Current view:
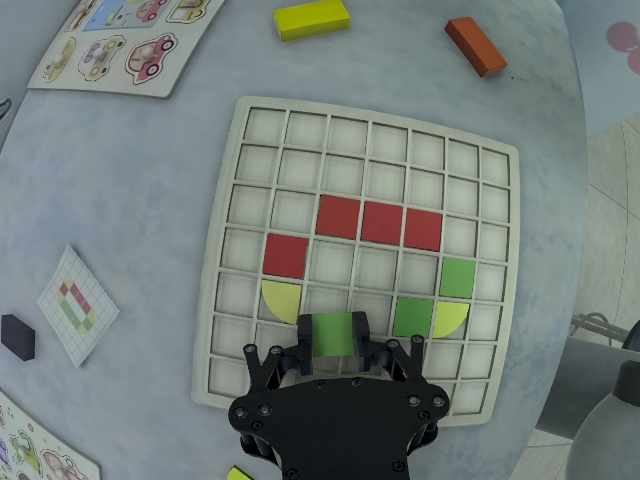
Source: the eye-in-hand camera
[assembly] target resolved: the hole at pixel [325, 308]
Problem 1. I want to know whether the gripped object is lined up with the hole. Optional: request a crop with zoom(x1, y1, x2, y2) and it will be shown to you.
zoom(280, 270, 410, 400)
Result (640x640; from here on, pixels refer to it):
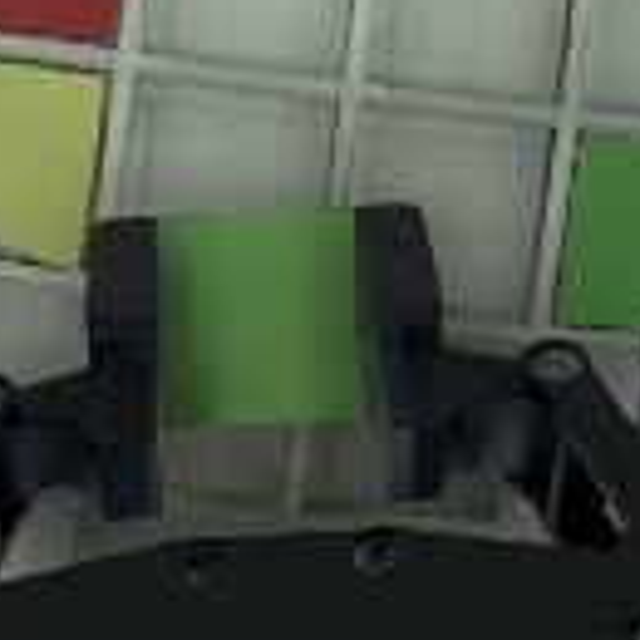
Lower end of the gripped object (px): (258, 316)
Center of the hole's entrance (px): (224, 190)
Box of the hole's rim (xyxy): [107, 74, 341, 303]
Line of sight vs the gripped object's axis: 7 degrees
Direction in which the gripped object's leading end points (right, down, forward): [0.01, 0.20, 0.98]
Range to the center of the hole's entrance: 19.6 cm
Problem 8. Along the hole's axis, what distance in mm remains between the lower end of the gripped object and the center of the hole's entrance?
Unclear when looking along the axis: about 0 to 20 mm. A side view would help.
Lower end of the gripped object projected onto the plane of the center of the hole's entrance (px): (251, 295)
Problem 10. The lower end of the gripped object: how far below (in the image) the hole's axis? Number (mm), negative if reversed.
13.9
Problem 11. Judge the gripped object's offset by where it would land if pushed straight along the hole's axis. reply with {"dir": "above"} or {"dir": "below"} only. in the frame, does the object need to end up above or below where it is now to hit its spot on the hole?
{"dir": "above"}
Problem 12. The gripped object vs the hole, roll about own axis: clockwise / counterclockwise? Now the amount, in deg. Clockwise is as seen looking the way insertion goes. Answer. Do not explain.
11 degrees counterclockwise
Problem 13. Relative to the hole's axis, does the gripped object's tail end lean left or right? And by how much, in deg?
Can't tell exactly from this view: somewhere between 29 degrees left and 12 degrees right. I'd look again from closer, or from another side.
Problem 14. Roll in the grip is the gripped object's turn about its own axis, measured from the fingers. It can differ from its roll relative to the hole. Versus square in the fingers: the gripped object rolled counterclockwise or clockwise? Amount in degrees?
0 degrees
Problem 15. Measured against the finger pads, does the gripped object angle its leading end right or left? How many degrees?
Unclear from this view: somewhere between 24 degrees left and 14 degrees right. I'd look again from closer, or from another side.
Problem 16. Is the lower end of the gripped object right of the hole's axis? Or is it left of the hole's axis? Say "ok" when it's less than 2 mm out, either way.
Right
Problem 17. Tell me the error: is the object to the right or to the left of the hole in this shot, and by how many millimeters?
To the right, 3.5 millimeters
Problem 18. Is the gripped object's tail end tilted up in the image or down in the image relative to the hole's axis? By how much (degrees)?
Hard to tell from this view: probably between 15 degrees up and 26 degrees down. I'd look again from closer, or from another side.
